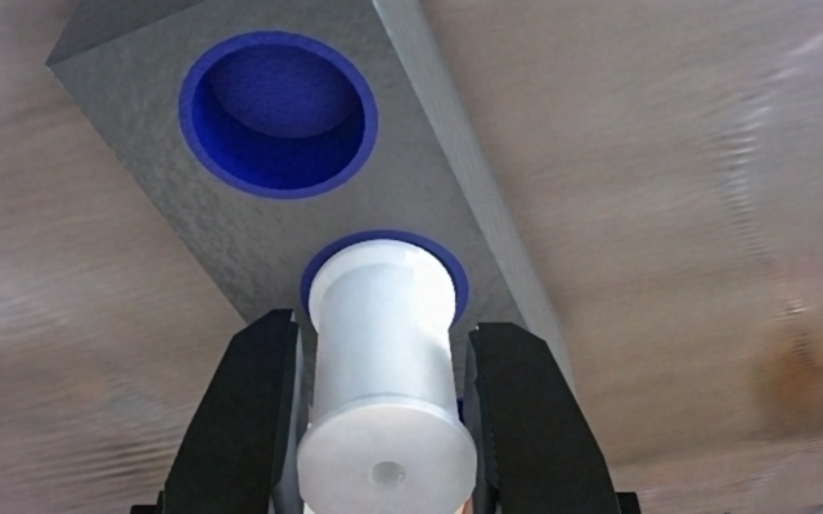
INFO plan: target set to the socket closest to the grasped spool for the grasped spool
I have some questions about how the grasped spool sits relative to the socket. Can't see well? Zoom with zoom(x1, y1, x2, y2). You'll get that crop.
zoom(100, 84, 530, 514)
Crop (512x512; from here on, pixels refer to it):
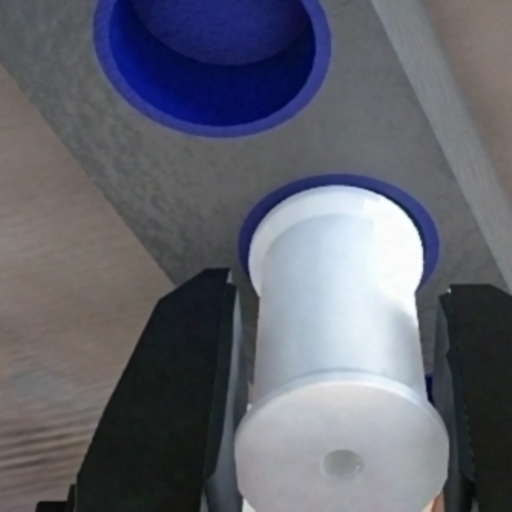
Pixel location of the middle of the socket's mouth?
(338, 250)
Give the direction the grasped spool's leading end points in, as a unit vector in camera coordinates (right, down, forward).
[-0.04, -0.54, 0.84]
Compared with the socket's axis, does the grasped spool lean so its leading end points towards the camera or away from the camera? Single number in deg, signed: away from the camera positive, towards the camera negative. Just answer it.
9
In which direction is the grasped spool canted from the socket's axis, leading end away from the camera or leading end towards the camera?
away
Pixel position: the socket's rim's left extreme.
(251, 250)
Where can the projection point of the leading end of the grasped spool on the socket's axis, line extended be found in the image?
(338, 260)
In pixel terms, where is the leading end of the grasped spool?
(336, 258)
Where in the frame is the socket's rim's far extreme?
(338, 310)
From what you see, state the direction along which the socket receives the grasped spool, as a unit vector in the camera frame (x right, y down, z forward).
[-0.02, -0.66, 0.75]
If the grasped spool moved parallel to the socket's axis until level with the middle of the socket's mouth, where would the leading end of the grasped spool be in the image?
(336, 248)
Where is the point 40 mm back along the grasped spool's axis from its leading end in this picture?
(340, 419)
